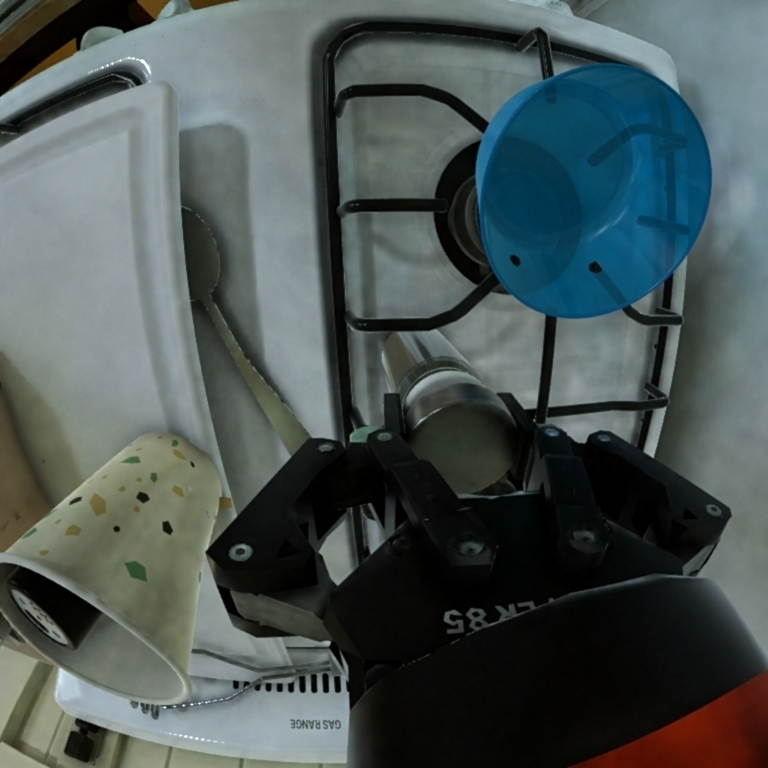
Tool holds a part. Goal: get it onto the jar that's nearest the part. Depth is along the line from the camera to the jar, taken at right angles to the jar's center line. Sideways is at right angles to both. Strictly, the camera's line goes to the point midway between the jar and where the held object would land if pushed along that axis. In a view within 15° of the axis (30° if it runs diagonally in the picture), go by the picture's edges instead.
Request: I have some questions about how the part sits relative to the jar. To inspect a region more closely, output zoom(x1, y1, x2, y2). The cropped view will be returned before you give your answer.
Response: zoom(360, 350, 530, 520)
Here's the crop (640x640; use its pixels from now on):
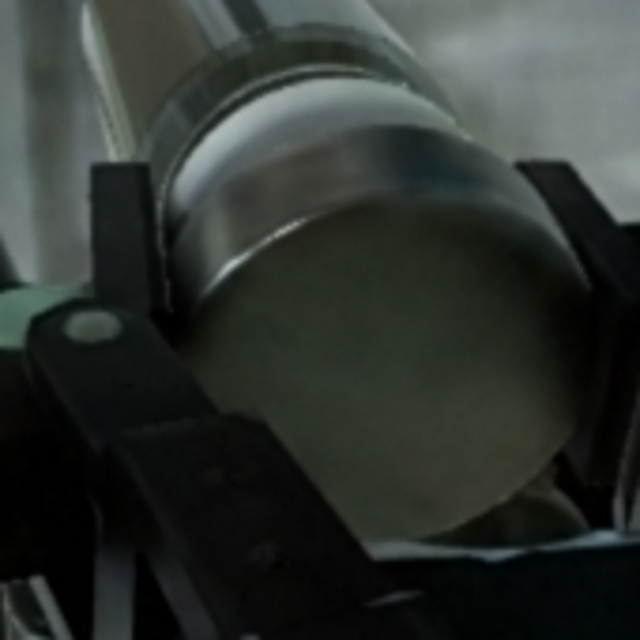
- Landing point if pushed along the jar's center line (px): [339, 264]
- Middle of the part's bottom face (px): [361, 307]
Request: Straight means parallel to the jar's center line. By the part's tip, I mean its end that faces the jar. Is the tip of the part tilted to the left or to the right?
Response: The tip is tilted to the right.
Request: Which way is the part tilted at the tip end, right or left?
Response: Right
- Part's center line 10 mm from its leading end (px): [380, 364]
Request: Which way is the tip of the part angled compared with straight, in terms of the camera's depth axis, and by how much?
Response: Toward the camera, 5°
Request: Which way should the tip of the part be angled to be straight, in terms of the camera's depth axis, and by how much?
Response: Away from the camera, 5°
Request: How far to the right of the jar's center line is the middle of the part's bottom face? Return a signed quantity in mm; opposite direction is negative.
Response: -0.2
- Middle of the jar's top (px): [340, 262]
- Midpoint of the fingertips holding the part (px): [324, 229]
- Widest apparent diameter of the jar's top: 354 px
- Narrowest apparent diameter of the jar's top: 306 px
